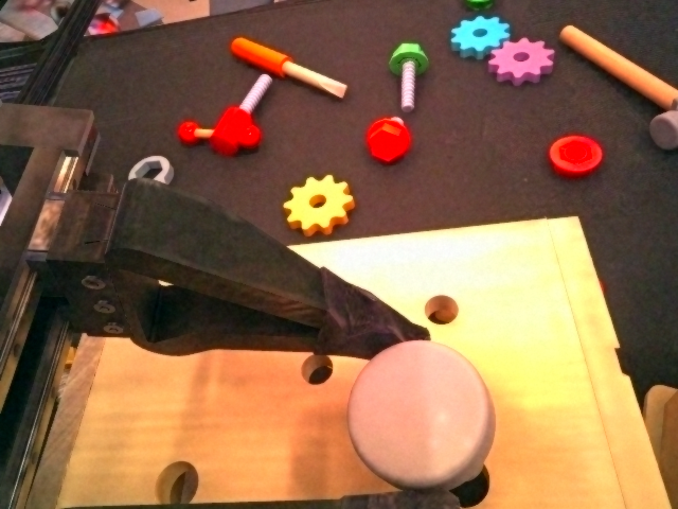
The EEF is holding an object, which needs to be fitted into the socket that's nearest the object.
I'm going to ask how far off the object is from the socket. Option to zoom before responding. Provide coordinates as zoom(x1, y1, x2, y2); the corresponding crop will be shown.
zoom(390, 339, 560, 509)
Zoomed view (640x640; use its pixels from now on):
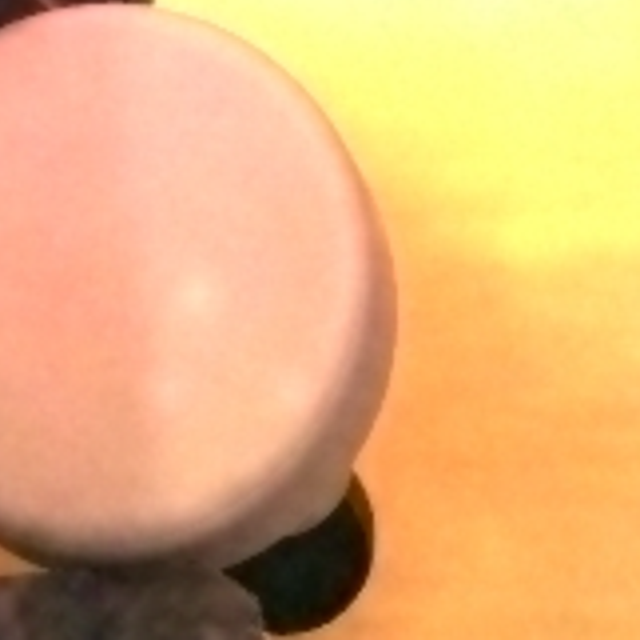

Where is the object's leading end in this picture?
(270, 448)

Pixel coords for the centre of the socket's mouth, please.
(271, 524)

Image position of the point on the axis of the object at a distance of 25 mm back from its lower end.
(200, 375)

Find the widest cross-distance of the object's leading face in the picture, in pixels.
178 px

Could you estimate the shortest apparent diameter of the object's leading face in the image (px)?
166 px

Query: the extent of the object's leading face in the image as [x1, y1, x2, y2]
[187, 361, 355, 538]

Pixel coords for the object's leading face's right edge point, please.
(354, 440)

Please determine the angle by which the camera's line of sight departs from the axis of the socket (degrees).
12 deg

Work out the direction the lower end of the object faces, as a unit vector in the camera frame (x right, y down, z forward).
[0.38, 0.51, 0.77]

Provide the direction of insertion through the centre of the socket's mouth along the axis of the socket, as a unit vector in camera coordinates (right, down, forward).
[0.20, 0.56, 0.80]

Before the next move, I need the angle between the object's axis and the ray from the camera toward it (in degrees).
15 deg

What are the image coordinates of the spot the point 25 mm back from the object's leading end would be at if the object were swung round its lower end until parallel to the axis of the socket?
(268, 361)

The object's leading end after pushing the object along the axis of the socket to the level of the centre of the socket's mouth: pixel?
(270, 455)

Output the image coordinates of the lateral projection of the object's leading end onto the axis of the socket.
(271, 518)

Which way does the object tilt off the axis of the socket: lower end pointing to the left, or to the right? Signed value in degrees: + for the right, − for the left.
+11

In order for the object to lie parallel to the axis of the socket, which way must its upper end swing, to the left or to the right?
right

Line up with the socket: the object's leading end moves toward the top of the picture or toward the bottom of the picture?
down

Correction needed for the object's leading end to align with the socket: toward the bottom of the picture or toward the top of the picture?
down

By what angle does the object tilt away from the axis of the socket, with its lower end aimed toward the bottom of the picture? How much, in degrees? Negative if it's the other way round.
-1

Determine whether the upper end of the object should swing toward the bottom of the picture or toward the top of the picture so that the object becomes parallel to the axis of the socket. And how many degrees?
up, 1 deg

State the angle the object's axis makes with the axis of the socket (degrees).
11 deg
